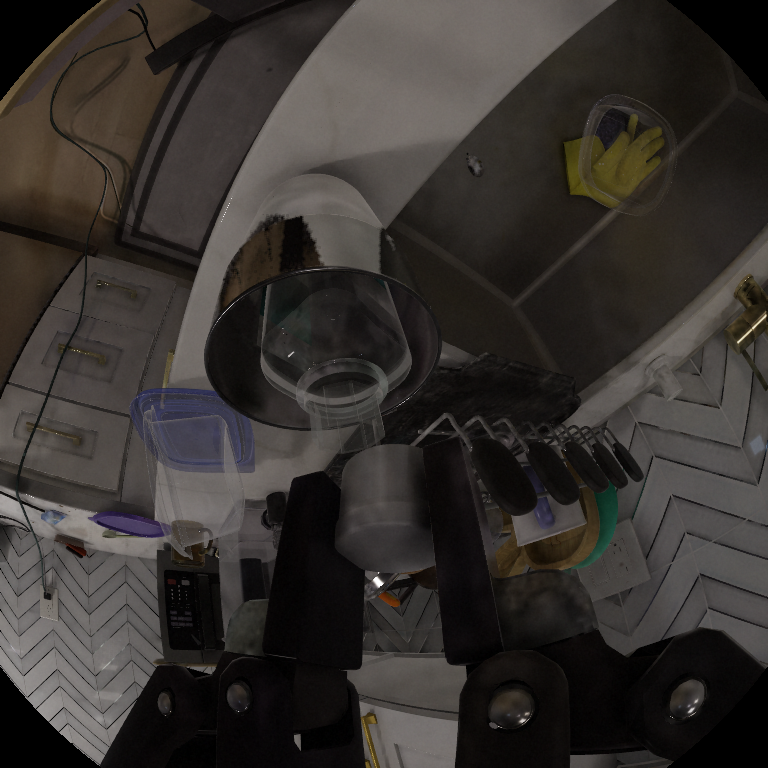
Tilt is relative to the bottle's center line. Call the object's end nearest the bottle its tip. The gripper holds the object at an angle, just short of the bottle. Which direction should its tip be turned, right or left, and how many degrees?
Left, 10 degrees

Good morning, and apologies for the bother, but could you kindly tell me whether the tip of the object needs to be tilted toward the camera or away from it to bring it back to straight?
Toward

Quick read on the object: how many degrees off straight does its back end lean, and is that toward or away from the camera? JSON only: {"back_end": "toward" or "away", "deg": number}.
{"back_end": "toward", "deg": 19}

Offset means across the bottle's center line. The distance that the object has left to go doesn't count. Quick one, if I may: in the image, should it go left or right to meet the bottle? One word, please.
left

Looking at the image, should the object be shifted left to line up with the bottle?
Yes
